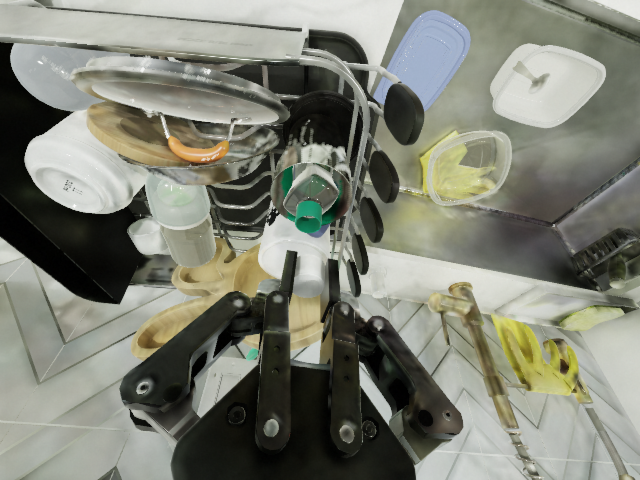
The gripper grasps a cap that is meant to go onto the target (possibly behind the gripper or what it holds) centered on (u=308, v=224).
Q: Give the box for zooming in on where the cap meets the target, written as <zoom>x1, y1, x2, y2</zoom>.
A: <zoom>260, 200, 370, 310</zoom>
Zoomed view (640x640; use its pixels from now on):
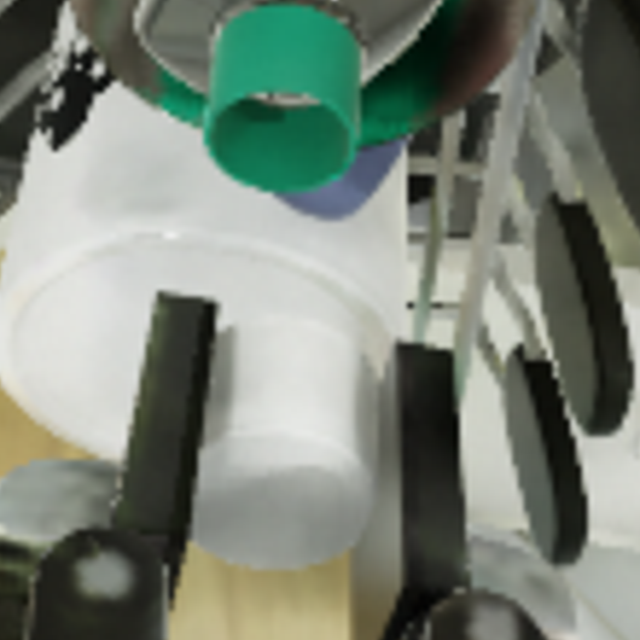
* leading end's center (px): [279, 388]
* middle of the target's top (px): [280, 142]
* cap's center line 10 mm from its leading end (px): [276, 450]
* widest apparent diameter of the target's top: 155 px
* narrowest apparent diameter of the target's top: 107 px
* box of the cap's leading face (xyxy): [180, 315, 377, 456]
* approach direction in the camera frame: [0.04, -0.76, 0.65]
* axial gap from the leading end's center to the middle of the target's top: 35 mm
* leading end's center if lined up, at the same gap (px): [259, 358]
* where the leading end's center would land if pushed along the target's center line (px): [297, 174]
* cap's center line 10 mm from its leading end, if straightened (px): [272, 460]
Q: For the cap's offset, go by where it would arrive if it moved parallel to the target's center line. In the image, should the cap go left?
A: Yes
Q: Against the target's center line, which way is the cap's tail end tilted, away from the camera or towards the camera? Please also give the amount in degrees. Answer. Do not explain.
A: 11 deg towards
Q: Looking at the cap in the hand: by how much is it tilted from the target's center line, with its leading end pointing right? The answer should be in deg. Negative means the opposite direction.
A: -2
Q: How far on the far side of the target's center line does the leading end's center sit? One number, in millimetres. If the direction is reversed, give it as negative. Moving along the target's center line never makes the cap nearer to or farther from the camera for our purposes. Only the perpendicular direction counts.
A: 6
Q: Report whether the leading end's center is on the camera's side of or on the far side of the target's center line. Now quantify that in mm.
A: 6 mm to the far side
